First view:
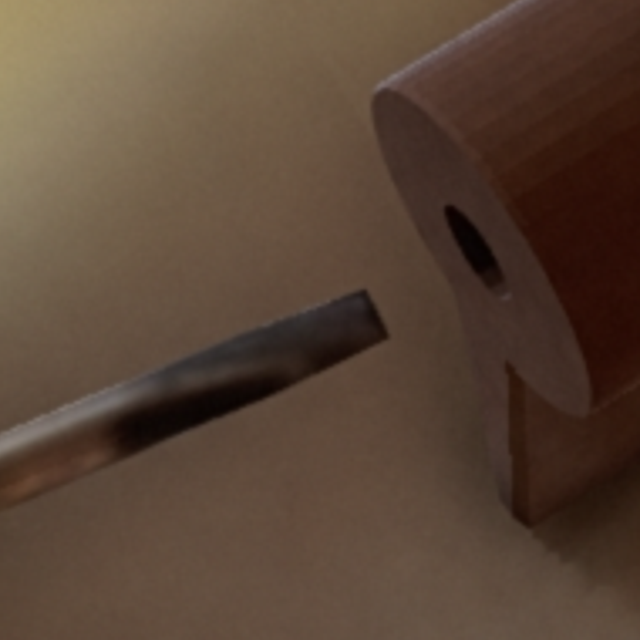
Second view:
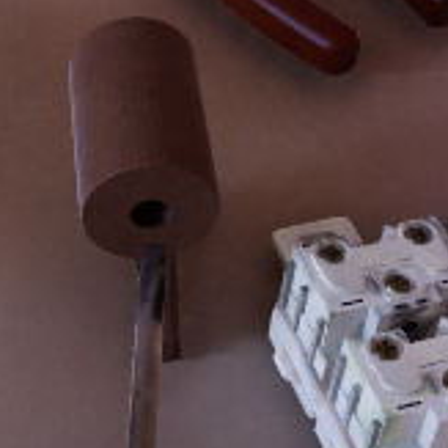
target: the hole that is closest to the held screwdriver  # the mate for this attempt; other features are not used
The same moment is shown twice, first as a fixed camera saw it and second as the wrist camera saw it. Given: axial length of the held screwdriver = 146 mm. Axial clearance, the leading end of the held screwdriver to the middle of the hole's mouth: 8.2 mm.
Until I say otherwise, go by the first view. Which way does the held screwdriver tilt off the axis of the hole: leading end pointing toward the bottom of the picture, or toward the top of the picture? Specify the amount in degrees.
down, 8.7 degrees
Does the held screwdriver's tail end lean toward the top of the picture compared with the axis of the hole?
yes
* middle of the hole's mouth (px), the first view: (476, 252)
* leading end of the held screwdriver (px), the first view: (377, 312)
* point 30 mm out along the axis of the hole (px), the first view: (106, 483)
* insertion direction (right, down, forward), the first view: [0.85, -0.50, 0.17]
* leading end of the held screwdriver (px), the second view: (154, 245)
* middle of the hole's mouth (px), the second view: (150, 214)
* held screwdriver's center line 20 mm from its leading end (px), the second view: (149, 327)
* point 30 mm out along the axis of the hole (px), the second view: (166, 339)
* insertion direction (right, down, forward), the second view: [-0.03, -0.72, 0.69]
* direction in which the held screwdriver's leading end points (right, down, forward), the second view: [0.11, -0.69, 0.71]
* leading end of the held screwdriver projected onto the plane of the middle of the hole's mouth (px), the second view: (150, 212)
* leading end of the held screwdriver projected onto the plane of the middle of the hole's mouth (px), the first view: (476, 250)
